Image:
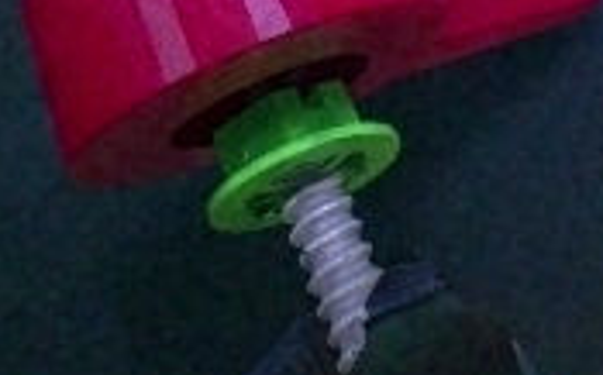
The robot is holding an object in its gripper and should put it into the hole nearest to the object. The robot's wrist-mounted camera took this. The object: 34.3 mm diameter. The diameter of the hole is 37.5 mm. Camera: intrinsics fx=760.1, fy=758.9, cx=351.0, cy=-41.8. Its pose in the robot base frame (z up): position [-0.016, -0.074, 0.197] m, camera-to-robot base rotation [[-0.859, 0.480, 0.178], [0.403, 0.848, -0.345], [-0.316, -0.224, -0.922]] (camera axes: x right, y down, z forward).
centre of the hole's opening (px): x=273, y=103
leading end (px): x=282, y=118
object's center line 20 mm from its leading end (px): x=324, y=225
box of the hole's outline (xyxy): [169, 53, 370, 149]
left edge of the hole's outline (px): x=172, y=146
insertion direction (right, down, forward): [-0.40, -0.85, 0.34]
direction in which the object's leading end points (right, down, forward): [-0.39, -0.77, 0.50]
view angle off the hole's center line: 77 degrees
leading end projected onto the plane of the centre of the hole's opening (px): x=276, y=104
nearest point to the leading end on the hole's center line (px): x=279, y=118
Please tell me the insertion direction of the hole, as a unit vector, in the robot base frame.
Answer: [0.00, -1.00, 0.00]
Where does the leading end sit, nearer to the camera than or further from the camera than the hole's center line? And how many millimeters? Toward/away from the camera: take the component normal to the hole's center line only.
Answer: Hard to tell from this view: somewhere between 8.0 mm nearer and 4.0 mm further. I'd look again from closer, or from another side.
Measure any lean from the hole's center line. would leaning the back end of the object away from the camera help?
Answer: yes
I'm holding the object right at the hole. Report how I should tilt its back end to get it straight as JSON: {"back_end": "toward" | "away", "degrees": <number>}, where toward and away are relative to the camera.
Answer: {"back_end": "away", "degrees": 10}
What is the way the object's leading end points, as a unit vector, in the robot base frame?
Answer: [0.05, -0.98, -0.17]
